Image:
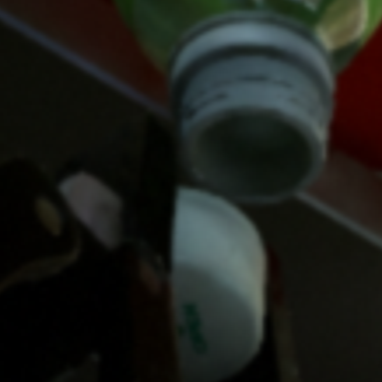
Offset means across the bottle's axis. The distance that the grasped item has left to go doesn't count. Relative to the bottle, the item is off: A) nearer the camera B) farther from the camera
B

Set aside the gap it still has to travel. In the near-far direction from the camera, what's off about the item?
It's too far from the camera.

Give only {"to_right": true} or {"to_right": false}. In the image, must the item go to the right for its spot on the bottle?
{"to_right": true}

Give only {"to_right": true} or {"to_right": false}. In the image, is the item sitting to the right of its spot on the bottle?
{"to_right": false}

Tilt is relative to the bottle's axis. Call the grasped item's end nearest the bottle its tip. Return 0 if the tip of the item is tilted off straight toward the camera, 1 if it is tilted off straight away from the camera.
1

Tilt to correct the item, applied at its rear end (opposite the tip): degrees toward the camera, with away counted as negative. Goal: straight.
-9.8°

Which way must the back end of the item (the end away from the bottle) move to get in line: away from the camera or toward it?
Away from the camera
